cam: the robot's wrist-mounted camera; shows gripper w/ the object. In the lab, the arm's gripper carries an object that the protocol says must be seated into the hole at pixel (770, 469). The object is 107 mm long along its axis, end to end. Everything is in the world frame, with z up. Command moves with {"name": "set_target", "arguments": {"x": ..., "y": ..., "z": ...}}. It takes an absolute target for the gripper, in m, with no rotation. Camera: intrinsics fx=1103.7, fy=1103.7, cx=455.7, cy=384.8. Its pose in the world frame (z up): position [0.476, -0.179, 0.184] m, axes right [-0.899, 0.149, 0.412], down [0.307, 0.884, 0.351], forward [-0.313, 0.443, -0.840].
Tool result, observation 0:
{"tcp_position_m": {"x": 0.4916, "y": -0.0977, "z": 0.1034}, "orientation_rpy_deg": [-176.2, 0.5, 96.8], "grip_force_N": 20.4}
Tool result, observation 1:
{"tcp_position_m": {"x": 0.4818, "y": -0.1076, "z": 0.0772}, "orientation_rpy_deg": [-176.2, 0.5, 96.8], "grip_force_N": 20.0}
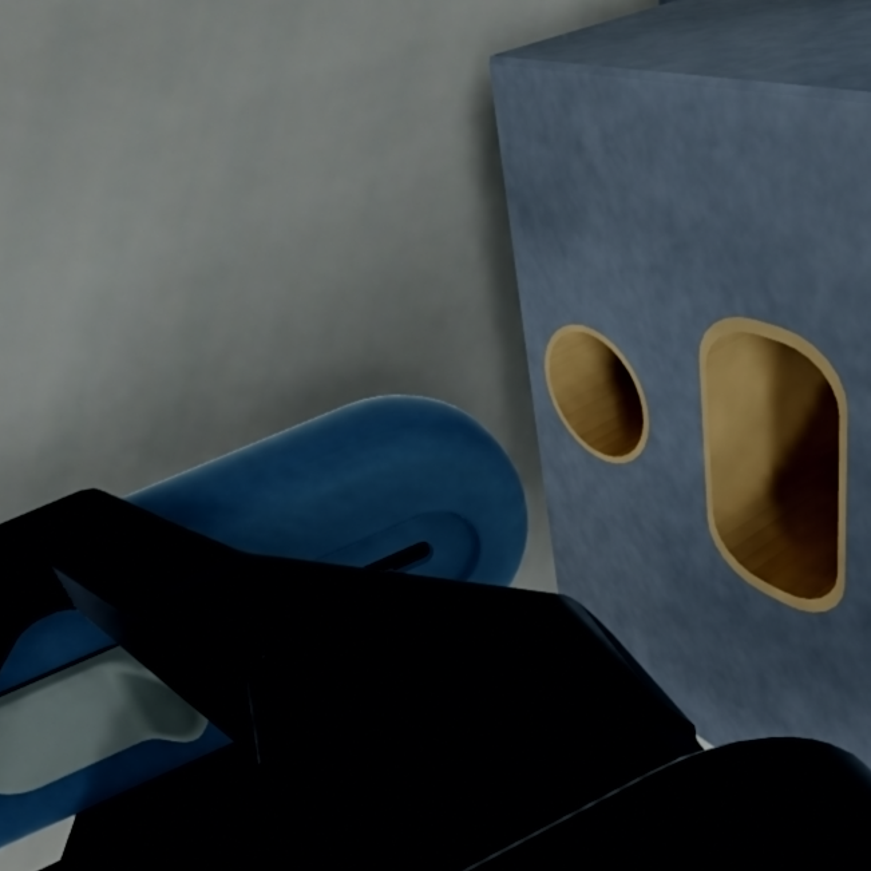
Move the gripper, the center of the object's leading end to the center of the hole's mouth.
{"name": "set_target", "arguments": {"x": 0.4499, "y": -0.0983, "z": 0.0814}}

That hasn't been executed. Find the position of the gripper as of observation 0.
{"x": 0.4916, "y": -0.0977, "z": 0.1034}
